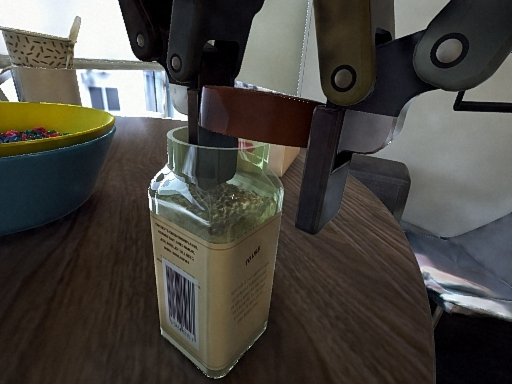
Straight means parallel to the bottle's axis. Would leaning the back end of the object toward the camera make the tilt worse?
No
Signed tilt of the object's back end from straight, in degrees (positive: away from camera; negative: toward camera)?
+6°
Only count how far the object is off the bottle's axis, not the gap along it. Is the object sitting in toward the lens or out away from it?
in
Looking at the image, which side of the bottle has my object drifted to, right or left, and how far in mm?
Right, 16 mm
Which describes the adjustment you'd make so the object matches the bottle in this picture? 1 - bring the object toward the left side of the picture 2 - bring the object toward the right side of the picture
1
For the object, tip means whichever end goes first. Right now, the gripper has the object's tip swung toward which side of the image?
Left
